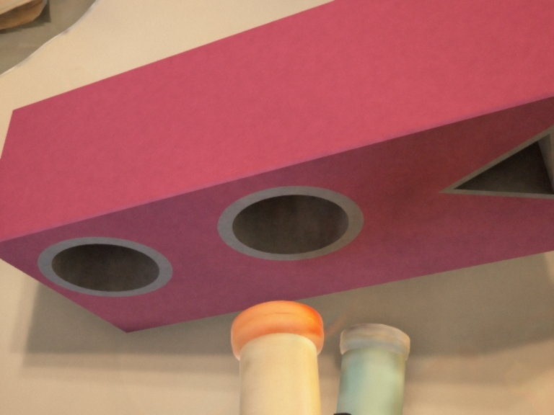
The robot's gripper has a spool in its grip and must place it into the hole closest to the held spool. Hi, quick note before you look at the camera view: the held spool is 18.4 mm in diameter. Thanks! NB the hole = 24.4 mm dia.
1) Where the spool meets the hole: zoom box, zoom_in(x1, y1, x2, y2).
zoom_in(100, 85, 430, 415)
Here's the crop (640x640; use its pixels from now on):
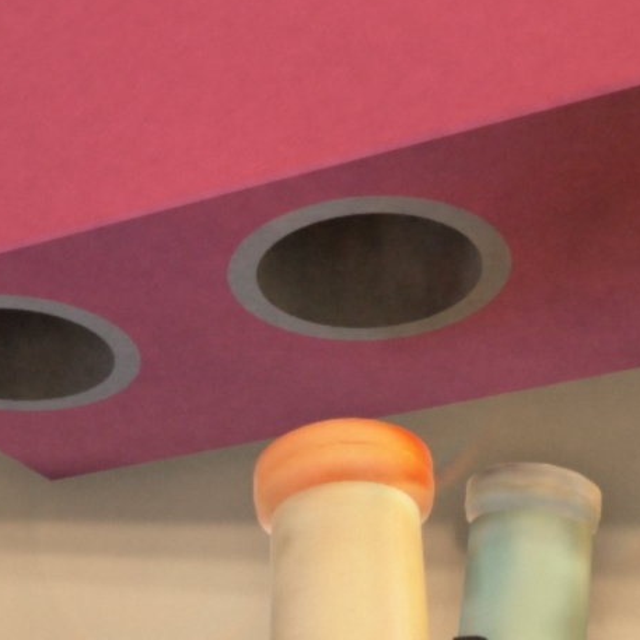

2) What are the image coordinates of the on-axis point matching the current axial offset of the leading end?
(376, 437)

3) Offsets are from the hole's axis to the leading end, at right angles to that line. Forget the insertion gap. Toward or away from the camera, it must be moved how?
Toward the camera

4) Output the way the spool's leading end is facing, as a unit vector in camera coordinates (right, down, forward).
[-0.03, -0.72, 0.69]

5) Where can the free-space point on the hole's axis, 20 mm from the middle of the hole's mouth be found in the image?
(376, 449)

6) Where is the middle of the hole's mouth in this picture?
(369, 274)

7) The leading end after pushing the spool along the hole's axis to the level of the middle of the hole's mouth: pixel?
(338, 304)

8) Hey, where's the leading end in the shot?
(342, 463)

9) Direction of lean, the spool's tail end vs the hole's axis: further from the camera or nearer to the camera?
Nearer

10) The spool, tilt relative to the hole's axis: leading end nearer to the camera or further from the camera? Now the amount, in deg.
Further, 12°

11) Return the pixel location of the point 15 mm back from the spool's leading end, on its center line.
(347, 596)

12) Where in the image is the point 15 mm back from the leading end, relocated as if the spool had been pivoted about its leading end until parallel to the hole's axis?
(346, 608)

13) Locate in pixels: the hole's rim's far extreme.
(369, 328)

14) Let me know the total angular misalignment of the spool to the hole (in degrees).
12°
